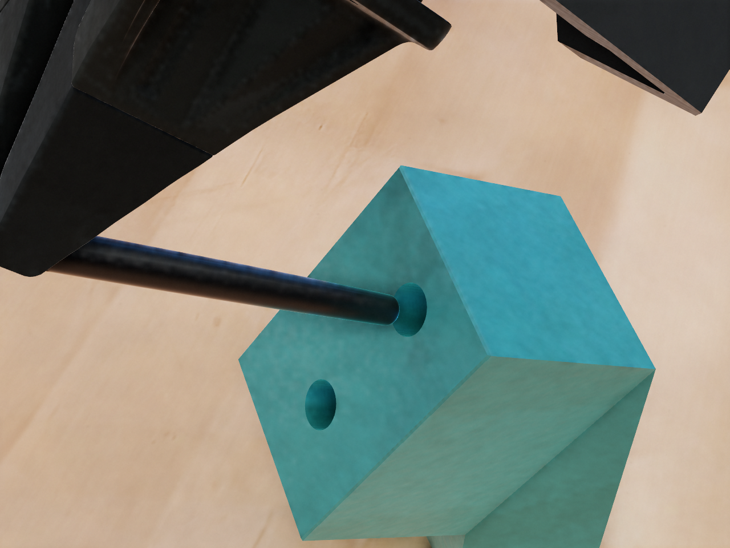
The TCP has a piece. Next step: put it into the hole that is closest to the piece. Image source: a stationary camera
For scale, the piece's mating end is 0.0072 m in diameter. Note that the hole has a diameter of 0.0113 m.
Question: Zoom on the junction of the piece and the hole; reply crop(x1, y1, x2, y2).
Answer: crop(240, 210, 450, 420)
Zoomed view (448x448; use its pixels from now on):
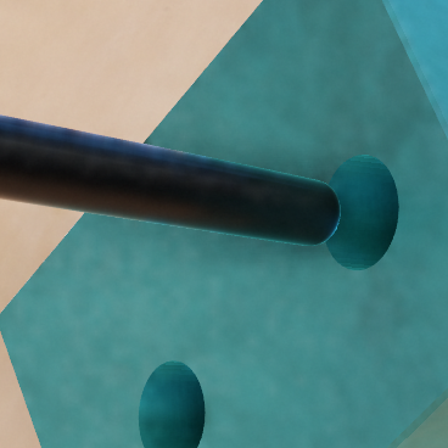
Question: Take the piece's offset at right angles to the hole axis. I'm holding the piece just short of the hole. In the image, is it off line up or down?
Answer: down
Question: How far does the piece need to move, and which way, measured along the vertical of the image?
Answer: 0.6 mm toward the top
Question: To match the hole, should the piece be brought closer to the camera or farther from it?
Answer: Closer
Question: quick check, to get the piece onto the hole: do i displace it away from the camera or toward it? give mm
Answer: toward the camera, 2.7 mm
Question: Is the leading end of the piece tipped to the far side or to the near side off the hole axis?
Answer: Far side
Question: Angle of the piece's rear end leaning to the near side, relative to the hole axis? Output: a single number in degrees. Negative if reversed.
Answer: 2
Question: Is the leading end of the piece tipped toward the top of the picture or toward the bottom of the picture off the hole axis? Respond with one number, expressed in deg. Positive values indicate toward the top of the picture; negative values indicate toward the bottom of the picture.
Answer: -3
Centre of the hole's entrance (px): (359, 212)
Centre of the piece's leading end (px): (325, 215)
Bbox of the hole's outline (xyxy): [321, 154, 398, 270]
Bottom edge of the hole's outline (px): (353, 270)
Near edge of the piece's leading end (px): (347, 217)
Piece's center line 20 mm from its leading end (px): (169, 187)
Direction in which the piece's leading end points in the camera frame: [0.74, 0.15, 0.65]
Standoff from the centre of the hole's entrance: 2.0 mm
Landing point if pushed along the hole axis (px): (340, 216)
